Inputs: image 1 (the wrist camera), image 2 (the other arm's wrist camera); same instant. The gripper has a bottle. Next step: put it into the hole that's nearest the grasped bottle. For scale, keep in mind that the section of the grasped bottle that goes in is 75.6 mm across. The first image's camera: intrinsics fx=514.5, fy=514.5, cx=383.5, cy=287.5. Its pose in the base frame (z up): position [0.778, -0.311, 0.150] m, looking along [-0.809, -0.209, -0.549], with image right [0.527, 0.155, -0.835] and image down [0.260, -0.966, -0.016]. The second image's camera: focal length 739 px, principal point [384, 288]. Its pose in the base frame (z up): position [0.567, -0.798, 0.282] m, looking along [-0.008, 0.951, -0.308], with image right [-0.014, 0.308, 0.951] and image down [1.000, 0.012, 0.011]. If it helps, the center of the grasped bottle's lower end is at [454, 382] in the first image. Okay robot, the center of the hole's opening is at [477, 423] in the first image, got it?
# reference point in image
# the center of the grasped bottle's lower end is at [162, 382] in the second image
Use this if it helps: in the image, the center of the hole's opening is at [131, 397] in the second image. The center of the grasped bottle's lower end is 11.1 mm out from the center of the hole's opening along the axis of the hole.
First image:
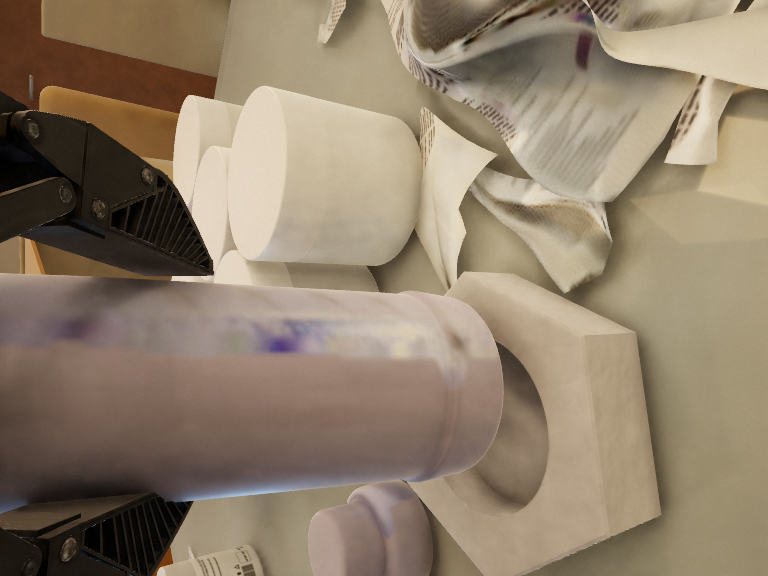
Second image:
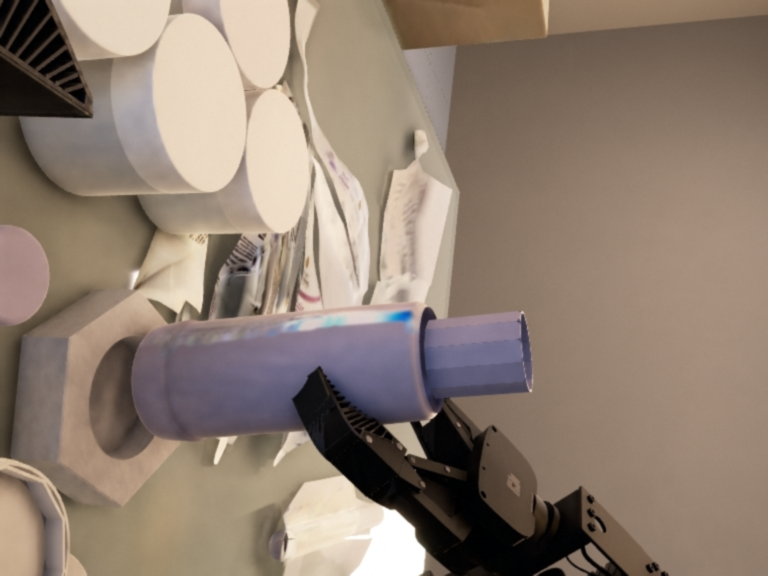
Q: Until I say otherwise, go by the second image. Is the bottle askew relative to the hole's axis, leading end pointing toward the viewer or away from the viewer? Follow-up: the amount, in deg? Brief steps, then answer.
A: If it were straight, the bottle would be seen about 56° from end-on
It's seen about 56° from end-on
Its tail end leans 56 - 56 = 0°
So: 0 degrees
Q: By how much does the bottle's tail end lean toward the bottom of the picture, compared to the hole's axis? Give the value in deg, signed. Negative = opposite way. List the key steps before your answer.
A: Leading end at [162, 382]
50 mm back along its center line: [232, 376]
If it were straight, that would be at [231, 386]
The difference has a component of 10.1 px toward the top of the picture
At about 1.63 px/mm, that's 10.1 / 1.63 = 6.2 mm
Its tail end leans asin(6.2 / 50) = 7° that way, so its leading end points toward the bottom of the picture
So: -7
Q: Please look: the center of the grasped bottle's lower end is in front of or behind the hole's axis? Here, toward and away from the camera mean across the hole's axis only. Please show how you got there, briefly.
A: The second image: leading end at [162, 382], hole at [131, 397]
The first image: leading end at [454, 382], hole at [477, 423]
Let g be the gap along the axis, d the offset away from the second image's camera, and s the offset downward in the second image
s ≈ -10.2 mm
In the second image it looks 18.0 mm out along the axis: 0.81 g + 0.59 d + 0.01 s = 18.0
In the first image it looks 6.2 mm out along the axis: 0.74 g - 0.46 d - 0.49 s = 6.2
Solving: g = 11.2 mm, d = 15.4 mm
So: Behind
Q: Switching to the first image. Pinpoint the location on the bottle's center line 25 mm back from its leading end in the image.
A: [403, 383]
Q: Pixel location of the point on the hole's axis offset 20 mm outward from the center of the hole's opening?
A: [442, 429]
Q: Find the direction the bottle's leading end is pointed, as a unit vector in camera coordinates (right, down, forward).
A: [0.89, 0.07, 0.45]
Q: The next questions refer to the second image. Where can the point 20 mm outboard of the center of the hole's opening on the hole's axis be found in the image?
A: [158, 399]
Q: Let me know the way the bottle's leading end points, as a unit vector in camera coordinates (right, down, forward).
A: [-0.95, 0.11, 0.29]
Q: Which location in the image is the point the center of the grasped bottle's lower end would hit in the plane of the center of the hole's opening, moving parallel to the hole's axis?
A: [147, 381]
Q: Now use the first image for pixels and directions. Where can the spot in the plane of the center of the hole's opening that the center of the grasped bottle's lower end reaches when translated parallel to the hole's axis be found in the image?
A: [473, 380]
